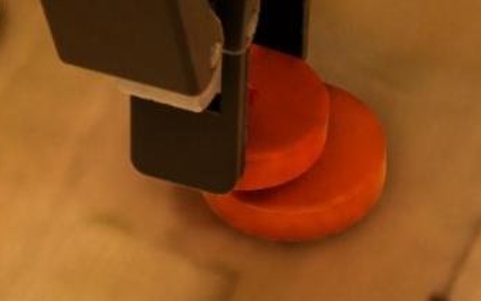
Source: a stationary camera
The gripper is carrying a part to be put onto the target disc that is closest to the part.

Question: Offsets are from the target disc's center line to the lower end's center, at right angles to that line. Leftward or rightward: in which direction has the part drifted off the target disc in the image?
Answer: Leftward
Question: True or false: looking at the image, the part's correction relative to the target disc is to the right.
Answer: True
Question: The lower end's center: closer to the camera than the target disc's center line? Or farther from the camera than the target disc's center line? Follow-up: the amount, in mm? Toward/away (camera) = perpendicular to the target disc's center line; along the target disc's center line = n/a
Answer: 1.3 mm closer
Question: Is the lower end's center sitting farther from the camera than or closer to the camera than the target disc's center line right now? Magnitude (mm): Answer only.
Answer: 1.3 mm closer
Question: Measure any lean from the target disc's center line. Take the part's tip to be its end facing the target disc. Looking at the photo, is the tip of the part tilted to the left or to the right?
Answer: To the left.
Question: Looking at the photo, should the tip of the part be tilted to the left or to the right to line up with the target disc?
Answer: To the right.
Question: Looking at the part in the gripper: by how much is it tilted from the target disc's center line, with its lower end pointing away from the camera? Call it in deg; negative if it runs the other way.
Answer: -4
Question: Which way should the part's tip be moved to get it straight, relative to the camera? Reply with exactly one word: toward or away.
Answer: away
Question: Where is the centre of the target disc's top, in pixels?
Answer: (291, 142)
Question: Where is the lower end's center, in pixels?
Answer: (234, 130)
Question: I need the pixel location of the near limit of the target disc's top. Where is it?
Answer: (294, 211)
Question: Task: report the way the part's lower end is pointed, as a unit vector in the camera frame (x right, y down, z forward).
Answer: [-0.09, 0.76, 0.65]
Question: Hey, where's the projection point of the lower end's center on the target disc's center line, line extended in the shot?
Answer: (290, 124)
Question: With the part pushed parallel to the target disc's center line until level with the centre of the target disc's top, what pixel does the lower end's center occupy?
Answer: (235, 148)
